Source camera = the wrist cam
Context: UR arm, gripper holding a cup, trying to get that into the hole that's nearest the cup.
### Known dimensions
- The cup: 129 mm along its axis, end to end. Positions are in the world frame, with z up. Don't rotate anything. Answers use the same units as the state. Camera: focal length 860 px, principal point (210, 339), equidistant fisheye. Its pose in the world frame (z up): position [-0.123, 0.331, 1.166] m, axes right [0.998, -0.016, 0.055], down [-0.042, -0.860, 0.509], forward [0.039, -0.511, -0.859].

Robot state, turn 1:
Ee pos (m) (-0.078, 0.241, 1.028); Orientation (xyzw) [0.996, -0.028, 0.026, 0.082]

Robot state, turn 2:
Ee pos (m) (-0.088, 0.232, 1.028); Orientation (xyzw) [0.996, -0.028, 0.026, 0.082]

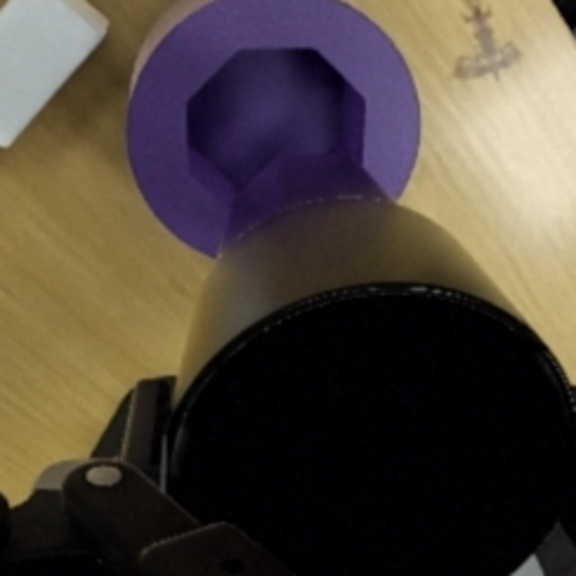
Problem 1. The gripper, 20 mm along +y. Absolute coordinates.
(-0.088, 0.252, 1.028)
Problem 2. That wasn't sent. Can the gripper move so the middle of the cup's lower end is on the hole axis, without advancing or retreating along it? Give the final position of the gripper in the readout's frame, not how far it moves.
(-0.095, 0.252, 1.028)
